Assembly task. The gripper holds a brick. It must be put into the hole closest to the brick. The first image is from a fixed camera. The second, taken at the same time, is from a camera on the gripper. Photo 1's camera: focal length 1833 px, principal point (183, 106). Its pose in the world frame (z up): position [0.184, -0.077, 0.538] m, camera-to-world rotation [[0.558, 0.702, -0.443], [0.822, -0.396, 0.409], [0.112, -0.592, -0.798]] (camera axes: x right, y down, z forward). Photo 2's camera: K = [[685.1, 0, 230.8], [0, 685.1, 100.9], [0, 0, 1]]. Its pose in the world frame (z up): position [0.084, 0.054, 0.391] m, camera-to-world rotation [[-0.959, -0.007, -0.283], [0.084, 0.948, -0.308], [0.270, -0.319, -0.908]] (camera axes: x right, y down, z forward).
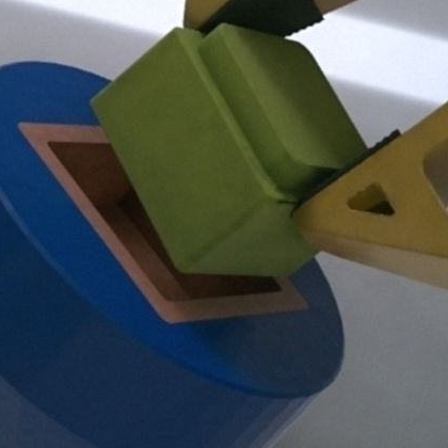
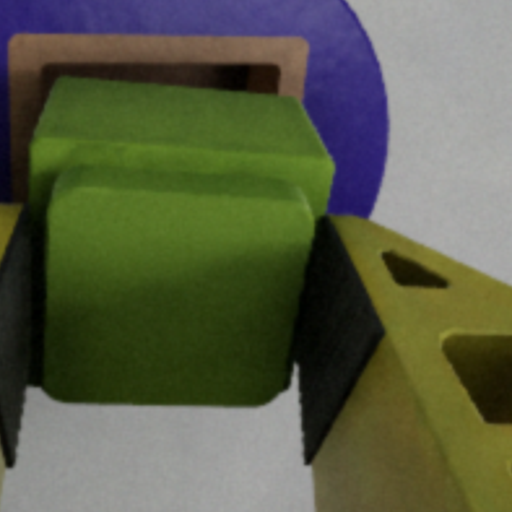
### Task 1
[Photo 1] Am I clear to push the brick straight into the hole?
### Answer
Not yet. Swing the brick's rear end 9° left and 2° to the far side, pivoting on its leading end. Twist it 3° counterclockwise, as seen from its rear end. Then slide it straight in.
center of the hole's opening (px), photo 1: (167, 217)
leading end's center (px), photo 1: (190, 190)
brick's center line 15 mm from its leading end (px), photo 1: (258, 135)
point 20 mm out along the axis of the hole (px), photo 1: (243, 128)
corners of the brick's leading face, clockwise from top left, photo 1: (86, 99), (202, 118), (289, 277), (177, 273)
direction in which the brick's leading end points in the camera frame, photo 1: [-0.70, 0.59, 0.41]
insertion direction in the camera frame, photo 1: [-0.59, 0.71, 0.38]
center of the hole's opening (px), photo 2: (161, 174)
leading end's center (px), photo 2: (169, 194)
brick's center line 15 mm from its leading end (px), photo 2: (171, 257)
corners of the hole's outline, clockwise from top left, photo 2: (40, 62), (281, 63), (259, 265), (42, 283)
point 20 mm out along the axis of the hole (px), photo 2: (190, 246)
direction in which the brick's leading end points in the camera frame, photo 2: [-0.10, -0.36, 0.93]
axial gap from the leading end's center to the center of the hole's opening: 6 mm
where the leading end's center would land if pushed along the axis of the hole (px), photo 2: (161, 175)
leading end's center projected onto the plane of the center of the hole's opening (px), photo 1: (167, 217)
